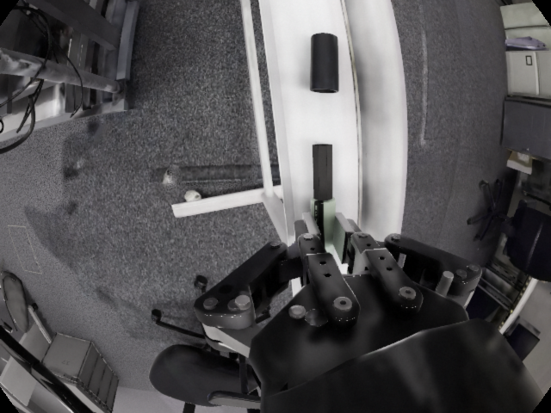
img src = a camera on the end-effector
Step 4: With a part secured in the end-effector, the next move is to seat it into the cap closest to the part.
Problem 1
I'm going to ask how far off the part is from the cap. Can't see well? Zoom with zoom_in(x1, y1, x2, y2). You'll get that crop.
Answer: zoom_in(250, 70, 450, 270)
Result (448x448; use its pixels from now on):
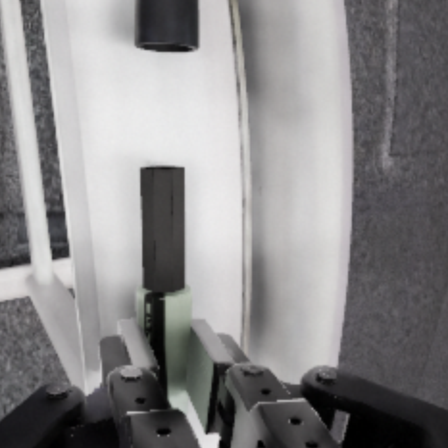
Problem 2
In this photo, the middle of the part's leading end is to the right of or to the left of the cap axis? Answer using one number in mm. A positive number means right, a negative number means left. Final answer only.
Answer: 0
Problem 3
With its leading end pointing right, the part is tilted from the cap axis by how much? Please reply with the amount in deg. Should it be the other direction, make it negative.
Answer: -5
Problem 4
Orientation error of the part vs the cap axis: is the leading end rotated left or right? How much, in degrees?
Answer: Left, 5°
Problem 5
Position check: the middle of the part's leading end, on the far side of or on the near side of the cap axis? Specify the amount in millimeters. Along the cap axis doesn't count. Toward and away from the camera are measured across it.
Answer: Unclear from this view: probably between 11 mm to the near side and 5 mm to the far side. A closer look or another angle would help.
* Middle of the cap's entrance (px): (166, 47)
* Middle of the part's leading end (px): (162, 167)
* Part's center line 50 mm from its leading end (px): (164, 328)
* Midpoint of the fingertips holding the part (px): (160, 346)
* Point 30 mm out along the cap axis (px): (163, 148)
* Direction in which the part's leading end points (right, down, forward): [-0.07, -0.94, -0.33]
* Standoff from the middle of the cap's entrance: 36 mm
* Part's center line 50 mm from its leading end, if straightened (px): (150, 327)
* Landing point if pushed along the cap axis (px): (166, 46)
